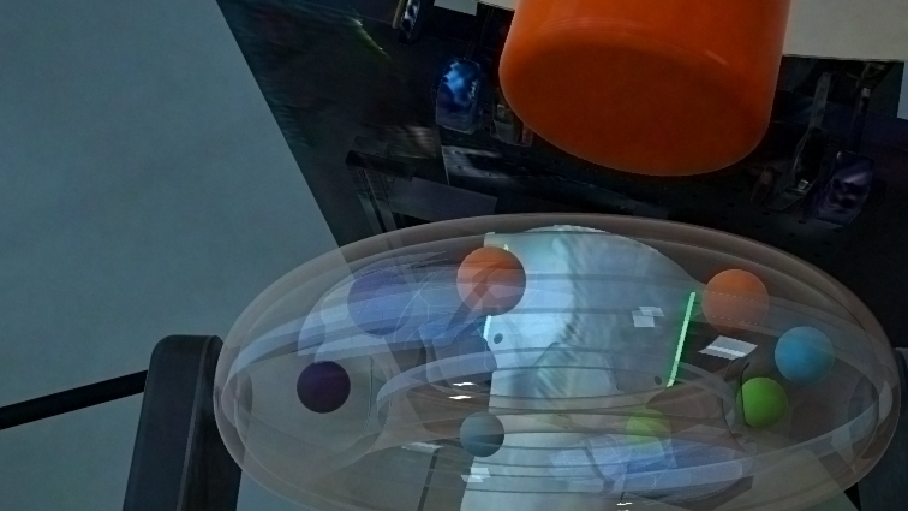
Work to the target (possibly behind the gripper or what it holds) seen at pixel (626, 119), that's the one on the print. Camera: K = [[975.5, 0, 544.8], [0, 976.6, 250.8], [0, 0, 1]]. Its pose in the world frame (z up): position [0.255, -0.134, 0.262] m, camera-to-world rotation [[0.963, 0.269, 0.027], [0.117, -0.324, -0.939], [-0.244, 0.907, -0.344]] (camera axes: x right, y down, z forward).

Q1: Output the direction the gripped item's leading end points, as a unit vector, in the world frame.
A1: [-0.23, -0.11, -0.97]
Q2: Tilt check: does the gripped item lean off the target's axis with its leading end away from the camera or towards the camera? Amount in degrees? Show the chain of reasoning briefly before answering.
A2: If it were straight, the gripped item would be seen about 74° from end-on
It's seen about 69° from end-on
Its tail end leans 74 - 69 = 5° towards the camera, so its leading end points away from the camera
Answer: 5° away
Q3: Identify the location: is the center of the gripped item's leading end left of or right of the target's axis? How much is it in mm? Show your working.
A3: Leading end at (555, 331), target at (626, 119)
Gap along the axis ≈ 33.5 mm
Pushed straight on, it lands at (611, 115)
Its miss has a component of 16.0 px left
Scale that way ≈ 6.91 px/mm
Offset = 16.0 / 6.91 = 2.3 mm
Answer: 2.3 mm left
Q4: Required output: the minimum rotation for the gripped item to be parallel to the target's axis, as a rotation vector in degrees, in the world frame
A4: [6, -13, 0]
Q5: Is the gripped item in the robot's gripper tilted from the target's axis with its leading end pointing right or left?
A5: left
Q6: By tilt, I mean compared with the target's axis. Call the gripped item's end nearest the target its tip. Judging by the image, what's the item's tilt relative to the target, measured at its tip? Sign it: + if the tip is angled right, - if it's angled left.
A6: -14°
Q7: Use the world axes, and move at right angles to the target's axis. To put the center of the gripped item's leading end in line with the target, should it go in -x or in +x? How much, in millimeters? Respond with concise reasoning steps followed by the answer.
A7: Move right ≈ 2.3 mm, along [1.00, 0.07, 0.00]
Move away from the camera ≈ 0.2 mm, along [0.07, -1.00, 0.00]
x: 2.3 × 1.0 + 0.2 × 0.07 = 2.3 mm
Answer: 2.3 mm +x
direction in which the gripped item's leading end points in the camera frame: [0.00, -0.90, 0.43]
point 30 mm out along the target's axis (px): (578, 312)
